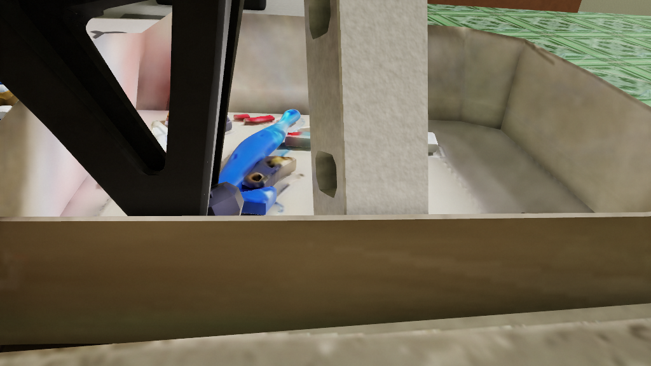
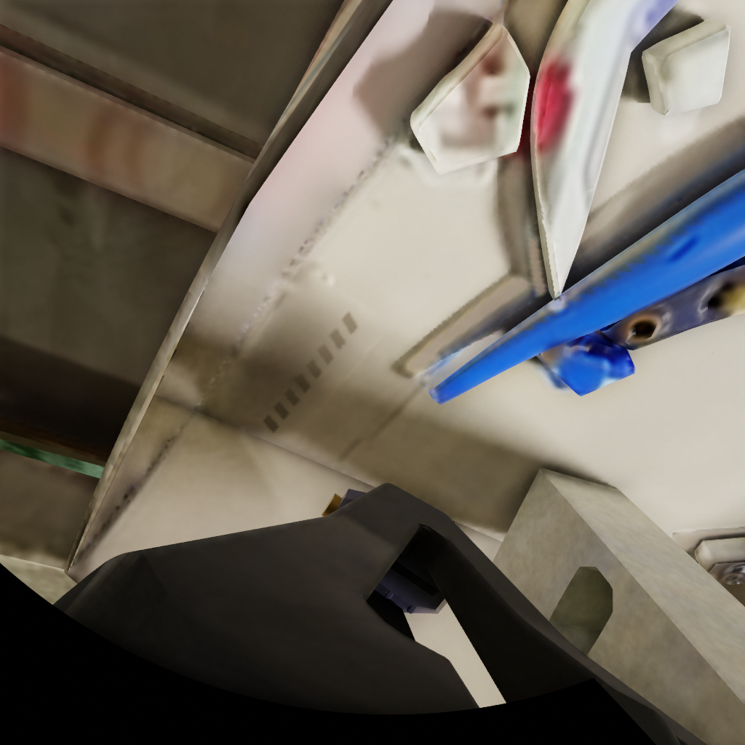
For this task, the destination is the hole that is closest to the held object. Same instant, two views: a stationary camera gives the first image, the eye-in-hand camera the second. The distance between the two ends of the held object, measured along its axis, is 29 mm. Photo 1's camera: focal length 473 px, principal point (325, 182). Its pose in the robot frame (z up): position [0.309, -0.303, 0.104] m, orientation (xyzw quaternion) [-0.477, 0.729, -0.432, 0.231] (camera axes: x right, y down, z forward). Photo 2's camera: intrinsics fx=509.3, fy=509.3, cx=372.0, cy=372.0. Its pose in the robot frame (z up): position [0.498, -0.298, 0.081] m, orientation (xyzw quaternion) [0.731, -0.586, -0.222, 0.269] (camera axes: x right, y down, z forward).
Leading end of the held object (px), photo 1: (239, 198)
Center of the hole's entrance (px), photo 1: (325, 173)
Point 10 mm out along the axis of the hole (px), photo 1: (290, 176)
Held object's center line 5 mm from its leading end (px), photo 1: (221, 204)
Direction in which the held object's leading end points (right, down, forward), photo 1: [0.94, -0.35, 0.01]
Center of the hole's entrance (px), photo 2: (578, 616)
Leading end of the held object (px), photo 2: (453, 588)
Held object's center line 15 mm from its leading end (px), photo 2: (387, 544)
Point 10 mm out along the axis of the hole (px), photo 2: (534, 606)
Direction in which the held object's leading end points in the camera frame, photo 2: [0.83, 0.56, -0.01]
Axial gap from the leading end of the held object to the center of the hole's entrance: 2.5 cm
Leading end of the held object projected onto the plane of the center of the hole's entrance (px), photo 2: (561, 611)
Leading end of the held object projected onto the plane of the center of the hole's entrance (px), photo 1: (329, 189)
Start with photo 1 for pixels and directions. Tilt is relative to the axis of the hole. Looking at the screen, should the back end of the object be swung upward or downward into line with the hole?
upward
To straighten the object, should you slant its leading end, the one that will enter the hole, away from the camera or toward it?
away
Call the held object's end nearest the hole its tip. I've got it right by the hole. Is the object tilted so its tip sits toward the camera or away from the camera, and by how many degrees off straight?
Tip toward the camera, 16°
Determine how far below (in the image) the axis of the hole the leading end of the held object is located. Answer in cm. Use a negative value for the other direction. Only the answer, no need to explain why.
0.5
